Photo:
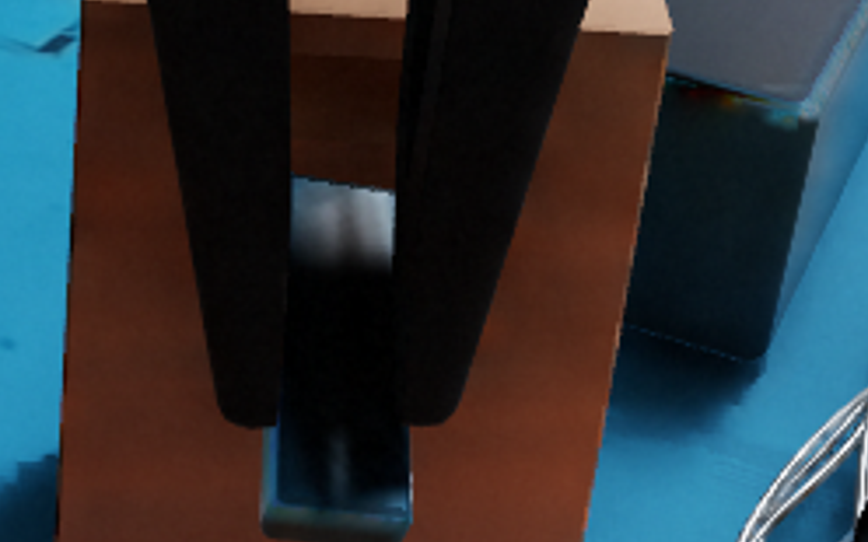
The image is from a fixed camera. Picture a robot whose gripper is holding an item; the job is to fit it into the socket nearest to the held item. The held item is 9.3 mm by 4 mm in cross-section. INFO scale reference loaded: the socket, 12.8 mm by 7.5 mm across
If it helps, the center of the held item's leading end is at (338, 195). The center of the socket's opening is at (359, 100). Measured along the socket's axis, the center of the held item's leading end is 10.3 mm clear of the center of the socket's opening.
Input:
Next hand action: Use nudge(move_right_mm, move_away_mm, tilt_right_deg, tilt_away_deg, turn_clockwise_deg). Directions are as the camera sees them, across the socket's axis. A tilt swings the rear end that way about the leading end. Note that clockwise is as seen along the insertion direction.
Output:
nudge(1.8, -1.7, 1, -13, -11)

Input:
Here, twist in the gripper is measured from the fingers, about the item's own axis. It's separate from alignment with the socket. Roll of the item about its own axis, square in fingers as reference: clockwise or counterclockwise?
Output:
Clockwise
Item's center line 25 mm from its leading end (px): (336, 479)
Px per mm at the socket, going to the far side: 11.3
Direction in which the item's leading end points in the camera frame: [-0.14, -0.62, 0.77]
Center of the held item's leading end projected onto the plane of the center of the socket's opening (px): (336, 120)
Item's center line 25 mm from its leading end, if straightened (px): (344, 416)
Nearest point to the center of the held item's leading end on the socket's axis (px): (362, 173)
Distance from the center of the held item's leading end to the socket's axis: 2.5 mm
